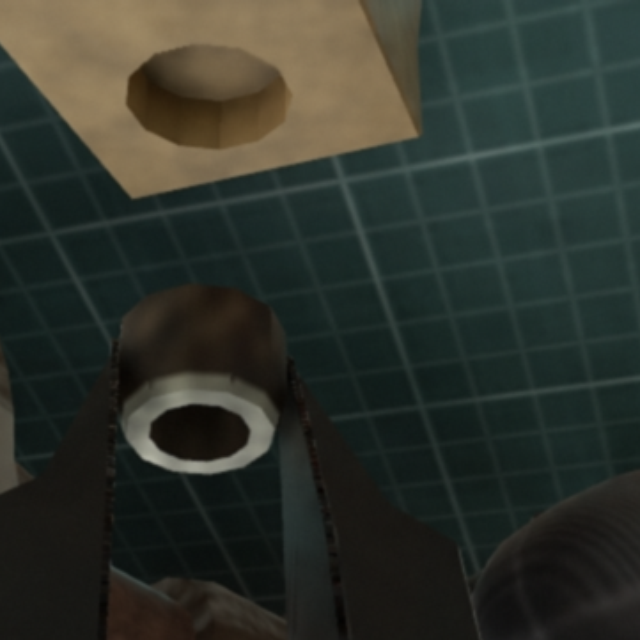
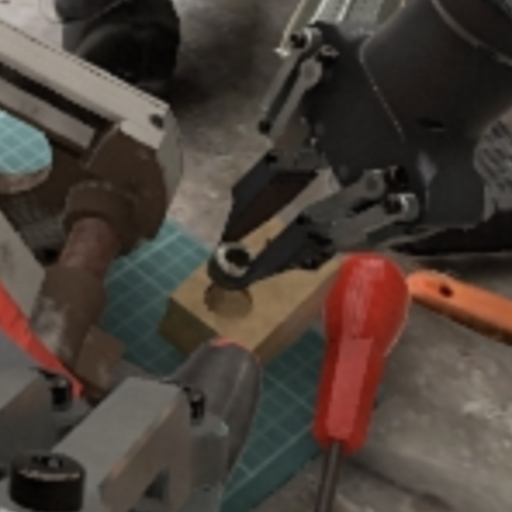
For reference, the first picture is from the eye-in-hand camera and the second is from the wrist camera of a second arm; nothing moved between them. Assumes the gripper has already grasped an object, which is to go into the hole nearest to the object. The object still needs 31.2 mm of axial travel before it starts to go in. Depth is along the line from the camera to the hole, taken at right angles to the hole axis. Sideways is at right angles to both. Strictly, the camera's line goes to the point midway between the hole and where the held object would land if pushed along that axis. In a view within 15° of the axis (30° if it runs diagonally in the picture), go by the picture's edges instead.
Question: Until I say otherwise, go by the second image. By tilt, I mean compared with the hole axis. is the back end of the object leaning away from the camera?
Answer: yes
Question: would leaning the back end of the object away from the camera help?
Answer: no
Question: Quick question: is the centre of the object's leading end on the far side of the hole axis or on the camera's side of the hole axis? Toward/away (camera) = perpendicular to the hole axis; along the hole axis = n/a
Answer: Camera's side
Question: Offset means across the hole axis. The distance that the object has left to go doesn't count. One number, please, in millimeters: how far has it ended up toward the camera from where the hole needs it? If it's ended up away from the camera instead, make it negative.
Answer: +1.9 mm
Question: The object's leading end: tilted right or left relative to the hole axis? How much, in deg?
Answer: 10 degrees left
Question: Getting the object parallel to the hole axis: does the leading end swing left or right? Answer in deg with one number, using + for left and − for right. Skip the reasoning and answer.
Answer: -10
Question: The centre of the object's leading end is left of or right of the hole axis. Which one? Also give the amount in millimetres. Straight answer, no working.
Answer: 2.2 mm left
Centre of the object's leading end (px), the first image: (202, 339)
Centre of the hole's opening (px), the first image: (208, 99)
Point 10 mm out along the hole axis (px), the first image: (206, 168)
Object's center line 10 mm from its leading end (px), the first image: (200, 410)
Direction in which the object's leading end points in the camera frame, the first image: [-0.01, -0.80, 0.60]
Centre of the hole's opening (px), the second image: (228, 299)
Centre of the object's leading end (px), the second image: (228, 272)
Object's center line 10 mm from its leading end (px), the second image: (235, 261)
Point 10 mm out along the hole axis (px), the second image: (230, 290)
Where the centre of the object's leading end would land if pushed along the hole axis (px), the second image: (222, 301)
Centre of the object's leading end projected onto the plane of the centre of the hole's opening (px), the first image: (209, 114)
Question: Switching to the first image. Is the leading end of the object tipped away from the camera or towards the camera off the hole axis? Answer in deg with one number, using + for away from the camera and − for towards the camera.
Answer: 12
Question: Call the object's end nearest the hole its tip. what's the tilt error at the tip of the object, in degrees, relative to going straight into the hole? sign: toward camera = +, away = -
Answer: -12°
